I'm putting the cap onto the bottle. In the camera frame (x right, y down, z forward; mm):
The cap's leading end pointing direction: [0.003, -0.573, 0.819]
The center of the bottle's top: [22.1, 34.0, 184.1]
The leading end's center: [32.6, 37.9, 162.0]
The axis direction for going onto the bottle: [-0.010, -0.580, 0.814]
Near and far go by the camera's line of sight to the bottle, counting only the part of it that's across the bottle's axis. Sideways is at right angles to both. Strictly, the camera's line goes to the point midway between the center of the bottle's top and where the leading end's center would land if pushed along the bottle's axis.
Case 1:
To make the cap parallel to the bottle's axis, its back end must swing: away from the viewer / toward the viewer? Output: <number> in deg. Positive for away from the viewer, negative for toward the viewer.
1

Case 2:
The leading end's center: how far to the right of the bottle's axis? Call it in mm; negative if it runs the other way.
12

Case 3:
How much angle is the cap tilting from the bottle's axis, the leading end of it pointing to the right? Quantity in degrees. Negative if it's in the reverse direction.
1

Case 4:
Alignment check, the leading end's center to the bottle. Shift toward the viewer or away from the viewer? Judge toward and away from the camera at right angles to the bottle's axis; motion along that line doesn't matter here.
away
